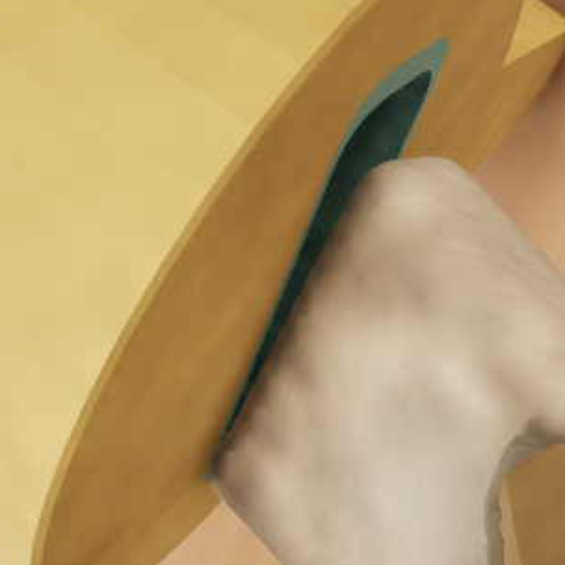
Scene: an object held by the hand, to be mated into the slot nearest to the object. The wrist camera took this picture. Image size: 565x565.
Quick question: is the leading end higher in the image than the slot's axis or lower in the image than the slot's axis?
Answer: lower
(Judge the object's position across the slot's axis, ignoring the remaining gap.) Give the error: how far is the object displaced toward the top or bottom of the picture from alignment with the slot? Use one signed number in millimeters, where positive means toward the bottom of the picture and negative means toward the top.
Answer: +5 mm
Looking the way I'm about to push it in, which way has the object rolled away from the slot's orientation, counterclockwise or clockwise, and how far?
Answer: Clockwise, 5°.
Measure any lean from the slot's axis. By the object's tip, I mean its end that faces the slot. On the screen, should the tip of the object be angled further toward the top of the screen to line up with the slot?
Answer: No
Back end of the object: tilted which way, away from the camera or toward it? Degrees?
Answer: Toward the camera, 15°
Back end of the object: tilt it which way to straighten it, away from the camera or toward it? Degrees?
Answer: Away from the camera, 15°
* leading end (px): (310, 320)
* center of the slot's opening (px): (314, 284)
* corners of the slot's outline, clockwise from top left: (354, 119), (443, 58), (288, 392), (205, 476)
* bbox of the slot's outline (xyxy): [205, 58, 443, 476]
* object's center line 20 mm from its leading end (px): (390, 407)
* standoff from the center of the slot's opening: 3 mm
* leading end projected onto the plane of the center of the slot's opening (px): (295, 310)
